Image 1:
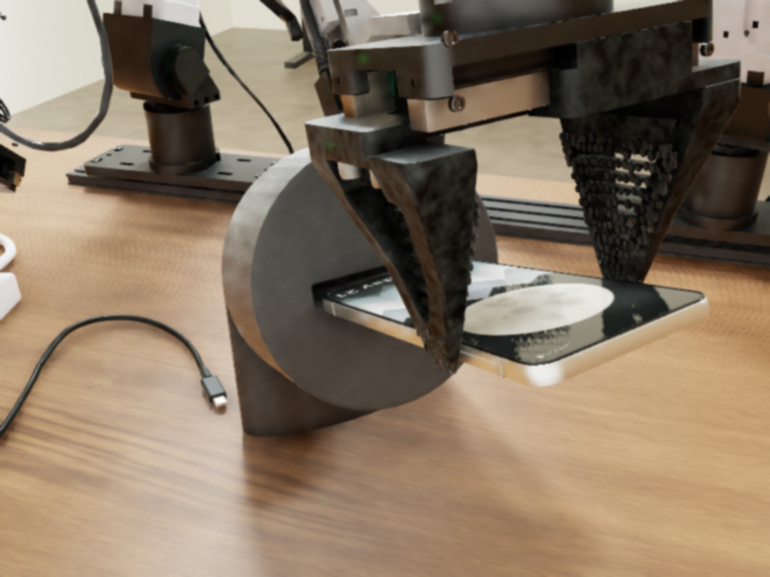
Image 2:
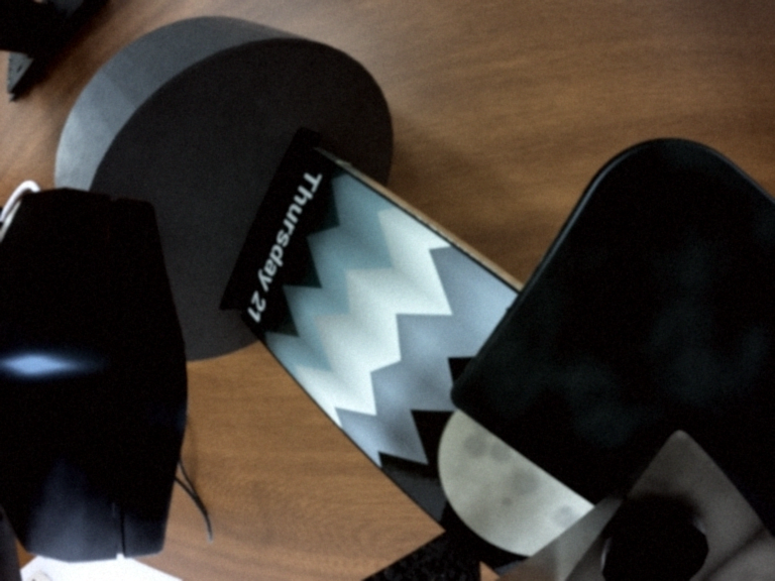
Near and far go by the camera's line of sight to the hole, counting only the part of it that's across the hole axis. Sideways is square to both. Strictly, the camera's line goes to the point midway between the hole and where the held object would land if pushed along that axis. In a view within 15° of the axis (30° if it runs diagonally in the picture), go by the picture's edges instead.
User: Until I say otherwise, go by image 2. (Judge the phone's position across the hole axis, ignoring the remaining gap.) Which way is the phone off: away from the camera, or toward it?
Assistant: away
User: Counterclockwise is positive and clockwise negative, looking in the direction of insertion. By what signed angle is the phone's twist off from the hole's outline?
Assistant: +2°
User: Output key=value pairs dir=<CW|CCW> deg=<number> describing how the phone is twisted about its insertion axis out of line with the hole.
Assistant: dir=CCW deg=2
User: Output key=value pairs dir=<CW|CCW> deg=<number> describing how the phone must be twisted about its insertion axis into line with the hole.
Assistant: dir=CW deg=2
